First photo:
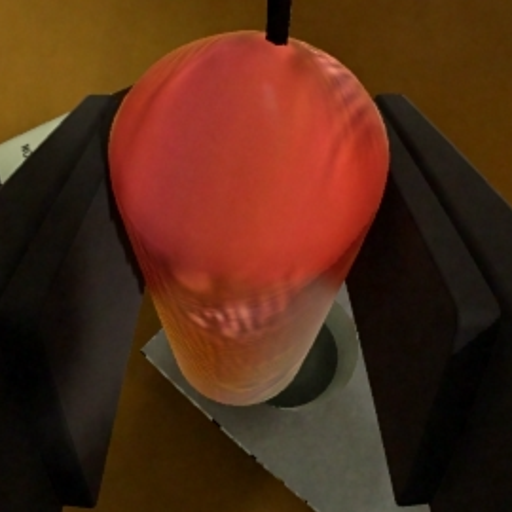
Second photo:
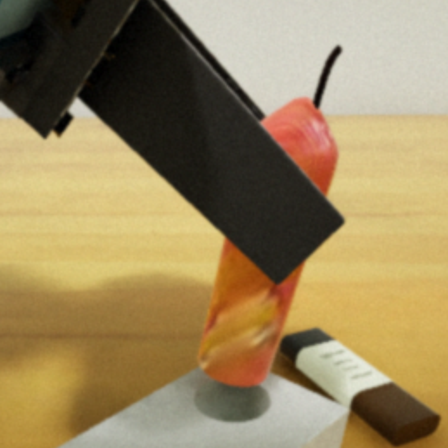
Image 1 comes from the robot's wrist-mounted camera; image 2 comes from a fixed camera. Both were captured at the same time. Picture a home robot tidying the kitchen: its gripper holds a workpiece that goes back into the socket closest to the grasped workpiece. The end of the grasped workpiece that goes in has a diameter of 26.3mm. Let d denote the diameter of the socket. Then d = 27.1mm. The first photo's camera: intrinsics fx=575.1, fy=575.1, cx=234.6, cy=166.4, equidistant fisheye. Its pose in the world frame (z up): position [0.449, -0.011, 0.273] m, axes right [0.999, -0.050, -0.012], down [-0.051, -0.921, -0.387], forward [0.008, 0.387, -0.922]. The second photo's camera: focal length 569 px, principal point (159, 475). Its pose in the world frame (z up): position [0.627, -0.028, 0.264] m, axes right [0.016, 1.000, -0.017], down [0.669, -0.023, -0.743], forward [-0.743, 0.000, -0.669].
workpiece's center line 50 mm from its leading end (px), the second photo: (273, 223)
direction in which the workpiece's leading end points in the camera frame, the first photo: [0.00, 0.54, 0.84]
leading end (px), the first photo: (239, 342)
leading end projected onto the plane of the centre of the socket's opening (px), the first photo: (239, 345)
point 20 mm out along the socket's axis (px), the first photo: (306, 338)
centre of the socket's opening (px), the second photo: (232, 399)
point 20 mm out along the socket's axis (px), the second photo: (236, 348)
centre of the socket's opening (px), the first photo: (295, 347)
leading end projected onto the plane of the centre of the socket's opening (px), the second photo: (231, 380)

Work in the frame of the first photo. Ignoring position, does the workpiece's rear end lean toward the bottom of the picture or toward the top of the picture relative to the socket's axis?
up
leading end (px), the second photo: (232, 366)
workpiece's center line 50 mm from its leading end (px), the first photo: (241, 235)

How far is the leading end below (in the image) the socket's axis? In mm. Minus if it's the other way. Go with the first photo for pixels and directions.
-0.6

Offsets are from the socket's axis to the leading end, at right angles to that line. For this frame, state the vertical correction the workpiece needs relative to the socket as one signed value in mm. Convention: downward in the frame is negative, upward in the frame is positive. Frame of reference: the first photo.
-0.6 mm
